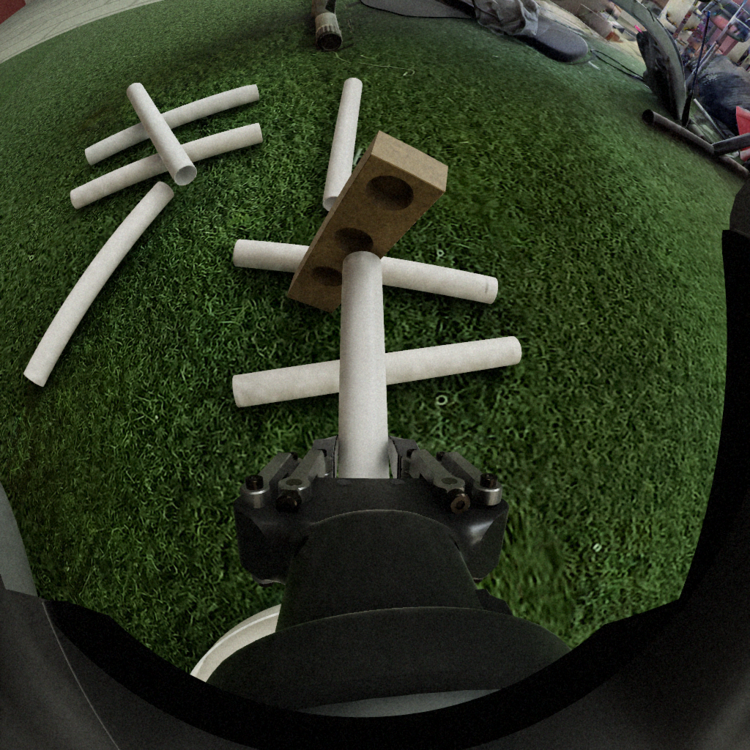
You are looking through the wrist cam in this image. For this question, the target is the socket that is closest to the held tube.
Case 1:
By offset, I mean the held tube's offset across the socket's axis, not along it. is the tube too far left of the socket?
no
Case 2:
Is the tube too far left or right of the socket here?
right
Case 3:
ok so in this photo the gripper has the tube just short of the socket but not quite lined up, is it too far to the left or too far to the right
too far to the right
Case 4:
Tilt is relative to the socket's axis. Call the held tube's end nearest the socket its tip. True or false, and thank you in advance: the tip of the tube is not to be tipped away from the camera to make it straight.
True
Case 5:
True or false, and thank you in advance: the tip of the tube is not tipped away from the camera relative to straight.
False
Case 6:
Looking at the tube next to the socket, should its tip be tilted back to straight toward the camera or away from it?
Its tip should be tilted back toward the camera.
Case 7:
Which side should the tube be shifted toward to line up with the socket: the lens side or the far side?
the lens side
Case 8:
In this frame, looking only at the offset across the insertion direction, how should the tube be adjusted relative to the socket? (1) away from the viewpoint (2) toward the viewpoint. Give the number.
2
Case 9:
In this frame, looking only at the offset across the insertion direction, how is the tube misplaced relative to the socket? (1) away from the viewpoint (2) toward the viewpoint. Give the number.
1
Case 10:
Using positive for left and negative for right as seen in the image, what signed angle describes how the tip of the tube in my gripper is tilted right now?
10°
